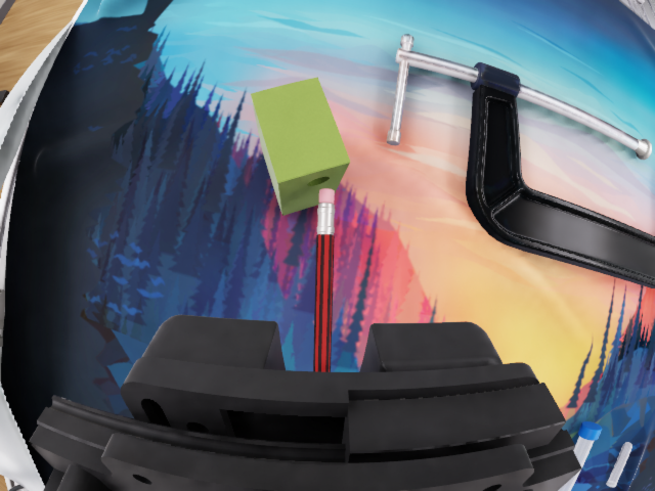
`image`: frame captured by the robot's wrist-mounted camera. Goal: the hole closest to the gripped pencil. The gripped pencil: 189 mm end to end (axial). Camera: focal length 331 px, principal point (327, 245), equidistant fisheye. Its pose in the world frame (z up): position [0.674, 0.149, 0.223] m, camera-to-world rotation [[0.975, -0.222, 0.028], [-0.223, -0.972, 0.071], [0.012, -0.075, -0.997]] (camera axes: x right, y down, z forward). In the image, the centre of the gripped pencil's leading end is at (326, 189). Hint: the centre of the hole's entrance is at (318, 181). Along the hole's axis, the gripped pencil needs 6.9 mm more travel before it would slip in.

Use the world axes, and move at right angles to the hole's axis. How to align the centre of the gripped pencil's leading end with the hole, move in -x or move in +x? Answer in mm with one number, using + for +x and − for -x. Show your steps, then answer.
Move right ≈ -2.5 mm, along [0.99, 0.10, 0.08]
Move away from the camera ≈ 5.8 mm, along [0.08, 0.01, -1.00]
x: -2.5 × 0.99 + 5.8 × 0.08 = -2.0 mm
=> -2.0

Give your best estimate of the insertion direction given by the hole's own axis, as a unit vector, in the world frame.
[-0.10, 1.00, 0.00]

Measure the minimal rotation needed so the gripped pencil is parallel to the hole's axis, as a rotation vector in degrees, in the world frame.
[0, 0, 20]

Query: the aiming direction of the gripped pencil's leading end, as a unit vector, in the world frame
[0.25, 0.97, 0.01]

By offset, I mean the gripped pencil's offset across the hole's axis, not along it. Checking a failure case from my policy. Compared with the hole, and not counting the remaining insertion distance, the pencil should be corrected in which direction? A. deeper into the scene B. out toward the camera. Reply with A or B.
A

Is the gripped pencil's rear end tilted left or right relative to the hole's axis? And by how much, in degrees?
20° left
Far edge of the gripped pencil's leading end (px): (327, 191)
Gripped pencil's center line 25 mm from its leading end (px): (325, 241)
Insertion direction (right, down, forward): [-0.32, -0.95, 0.07]
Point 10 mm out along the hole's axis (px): (324, 199)
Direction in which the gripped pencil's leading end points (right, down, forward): [0.03, -1.00, 0.07]
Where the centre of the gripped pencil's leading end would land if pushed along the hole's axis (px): (322, 176)
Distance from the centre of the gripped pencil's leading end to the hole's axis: 6.3 mm
